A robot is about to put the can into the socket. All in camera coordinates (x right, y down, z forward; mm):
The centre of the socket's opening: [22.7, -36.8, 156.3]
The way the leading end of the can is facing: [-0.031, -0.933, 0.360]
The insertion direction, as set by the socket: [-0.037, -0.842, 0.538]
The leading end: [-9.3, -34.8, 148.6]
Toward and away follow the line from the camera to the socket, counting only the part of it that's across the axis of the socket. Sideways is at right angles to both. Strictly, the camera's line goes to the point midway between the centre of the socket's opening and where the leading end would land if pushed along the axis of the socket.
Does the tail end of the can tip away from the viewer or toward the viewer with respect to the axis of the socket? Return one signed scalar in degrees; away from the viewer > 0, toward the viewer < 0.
11
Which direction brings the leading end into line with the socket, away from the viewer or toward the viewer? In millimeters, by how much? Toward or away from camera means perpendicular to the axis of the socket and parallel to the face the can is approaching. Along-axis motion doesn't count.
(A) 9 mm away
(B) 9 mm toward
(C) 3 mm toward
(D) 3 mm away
A
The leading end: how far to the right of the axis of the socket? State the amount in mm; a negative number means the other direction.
-31
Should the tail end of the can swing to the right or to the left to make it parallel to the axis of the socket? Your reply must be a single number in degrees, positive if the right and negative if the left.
1
